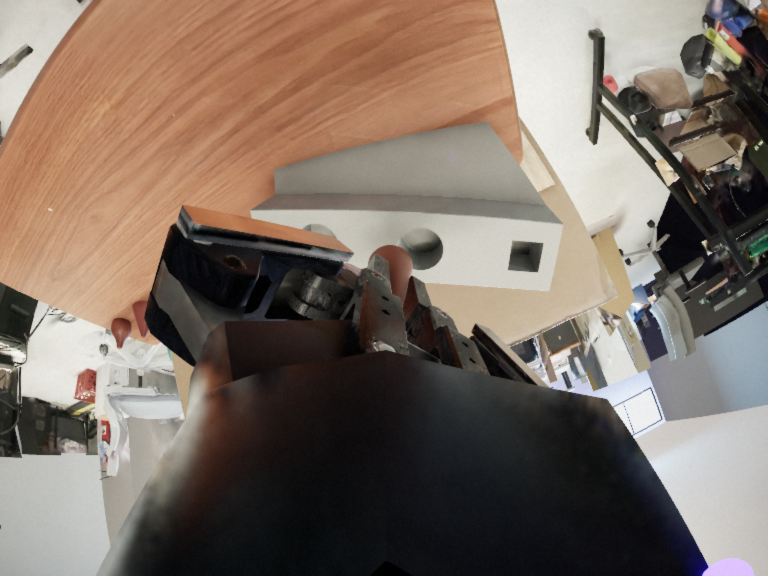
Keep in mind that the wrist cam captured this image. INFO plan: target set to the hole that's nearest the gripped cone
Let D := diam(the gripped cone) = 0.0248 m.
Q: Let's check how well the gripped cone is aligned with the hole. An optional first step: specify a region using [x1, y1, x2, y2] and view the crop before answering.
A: [280, 180, 450, 350]
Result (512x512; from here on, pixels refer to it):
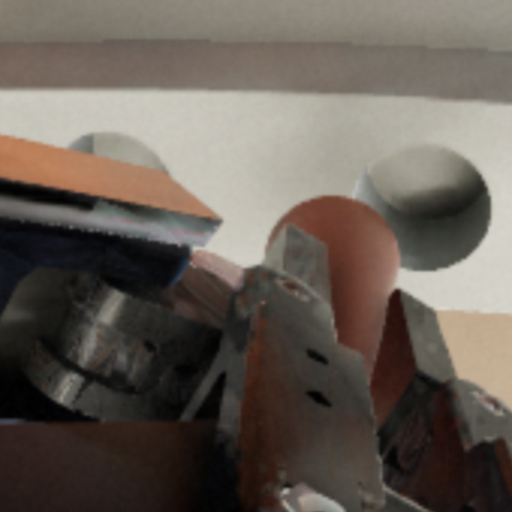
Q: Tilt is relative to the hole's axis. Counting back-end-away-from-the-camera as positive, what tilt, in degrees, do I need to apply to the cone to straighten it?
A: 13 degrees
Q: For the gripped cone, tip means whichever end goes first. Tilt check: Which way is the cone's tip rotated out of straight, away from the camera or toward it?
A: The tip is rotated 13° away from the camera.
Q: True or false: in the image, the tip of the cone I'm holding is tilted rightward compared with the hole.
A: False
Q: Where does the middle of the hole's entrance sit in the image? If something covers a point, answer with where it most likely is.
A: (421, 208)
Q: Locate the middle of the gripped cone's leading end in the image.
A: (331, 261)
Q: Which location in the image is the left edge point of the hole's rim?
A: (353, 191)
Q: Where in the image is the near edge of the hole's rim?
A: (438, 145)
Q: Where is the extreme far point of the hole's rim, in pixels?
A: (405, 269)
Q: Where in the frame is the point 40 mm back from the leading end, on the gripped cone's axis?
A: (337, 332)
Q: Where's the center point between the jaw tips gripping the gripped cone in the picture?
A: (327, 318)
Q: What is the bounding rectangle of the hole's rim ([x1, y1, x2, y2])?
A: [352, 142, 491, 271]
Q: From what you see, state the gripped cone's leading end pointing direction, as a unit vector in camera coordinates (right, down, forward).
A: [0.00, -0.32, 0.95]
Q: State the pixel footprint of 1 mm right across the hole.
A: 4.7
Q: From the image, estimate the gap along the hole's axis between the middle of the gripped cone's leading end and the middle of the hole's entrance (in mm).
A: 33.9 mm
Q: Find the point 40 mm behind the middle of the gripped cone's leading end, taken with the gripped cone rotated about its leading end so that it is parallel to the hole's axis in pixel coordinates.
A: (293, 380)
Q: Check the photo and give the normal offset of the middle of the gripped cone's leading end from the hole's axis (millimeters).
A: 14.5 mm
